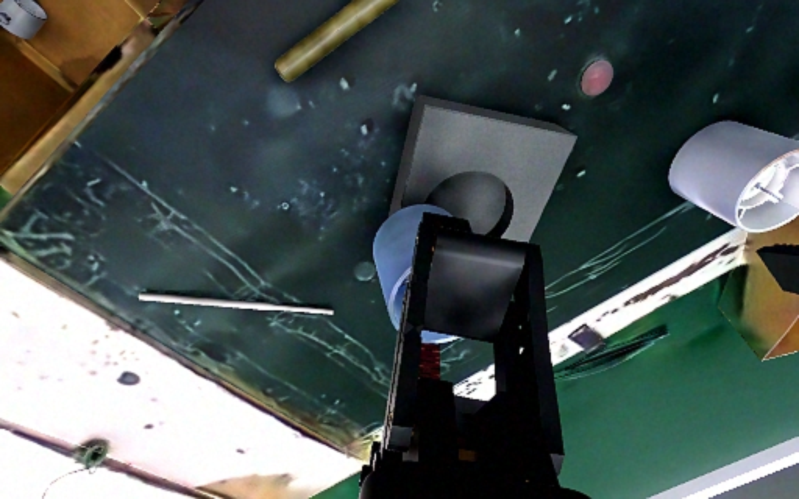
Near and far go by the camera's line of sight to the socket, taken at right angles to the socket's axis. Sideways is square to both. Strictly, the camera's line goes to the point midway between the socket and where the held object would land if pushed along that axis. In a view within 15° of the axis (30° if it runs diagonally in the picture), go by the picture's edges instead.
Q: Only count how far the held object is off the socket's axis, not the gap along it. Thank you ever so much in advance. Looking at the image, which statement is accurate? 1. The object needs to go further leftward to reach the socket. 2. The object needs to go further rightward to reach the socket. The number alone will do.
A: 2
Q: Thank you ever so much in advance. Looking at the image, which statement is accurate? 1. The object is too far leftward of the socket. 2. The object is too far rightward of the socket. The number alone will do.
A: 1
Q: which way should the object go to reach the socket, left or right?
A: right
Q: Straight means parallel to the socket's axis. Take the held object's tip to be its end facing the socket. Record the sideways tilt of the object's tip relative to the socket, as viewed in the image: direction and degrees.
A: Left, 6°
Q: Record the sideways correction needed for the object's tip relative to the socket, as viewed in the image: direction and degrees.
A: Right, 6°
